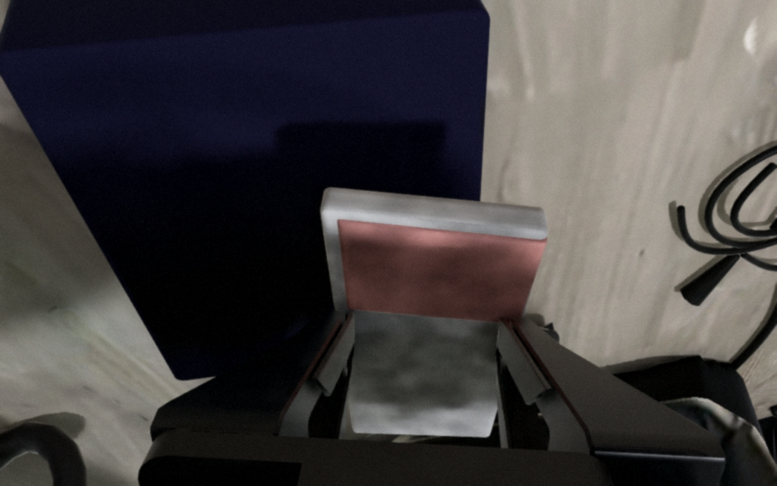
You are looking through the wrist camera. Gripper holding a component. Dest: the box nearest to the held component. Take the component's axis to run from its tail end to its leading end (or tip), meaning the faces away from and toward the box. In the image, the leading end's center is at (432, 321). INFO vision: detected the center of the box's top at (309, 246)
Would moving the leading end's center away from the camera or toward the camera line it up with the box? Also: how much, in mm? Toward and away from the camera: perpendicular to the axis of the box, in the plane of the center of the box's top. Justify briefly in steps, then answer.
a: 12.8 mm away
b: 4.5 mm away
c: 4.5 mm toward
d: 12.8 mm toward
Leading end at (432, 321), box at (309, 246)
Gap along the axis ≈ 47.6 mm
Pushed straight on, it lands at (395, 200)
Its miss has a component of 25.6 px toward the camera
Scale that way ≈ 2.0 px/mm
Offset = 25.6 / 2.0 = 12.8 mm
Answer: a
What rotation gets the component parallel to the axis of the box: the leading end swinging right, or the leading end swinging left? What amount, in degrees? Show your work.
Leading end at (432, 321)
10 mm back along its center line: (431, 350)
If it were straight, that would be at (441, 351)
The difference has a component of 9.8 px left
At about 3.71 px/mm, that's 9.8 / 3.71 = 2.6 mm
Its tail end leans asin(2.6 / 10) = 15° that way, so its leading end points right
Answer: Left, 15°
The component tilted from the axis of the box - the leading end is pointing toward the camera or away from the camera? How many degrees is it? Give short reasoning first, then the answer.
Leading end at (432, 321)
10 mm back along its center line: (431, 350)
If it were straight, that would be at (441, 351)
The difference has a component of 2.0 px toward the camera
At about 1.84 px/mm, that's 2.0 / 1.84 = 1.1 mm
Its tail end leans asin(1.1 / 10) = 6° that way, so its leading end points away from the camera
Answer: Away, 6°
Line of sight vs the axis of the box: 50°
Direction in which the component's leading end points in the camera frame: [0.07, -0.71, 0.70]
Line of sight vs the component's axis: 52°
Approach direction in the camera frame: [-0.21, -0.75, 0.63]
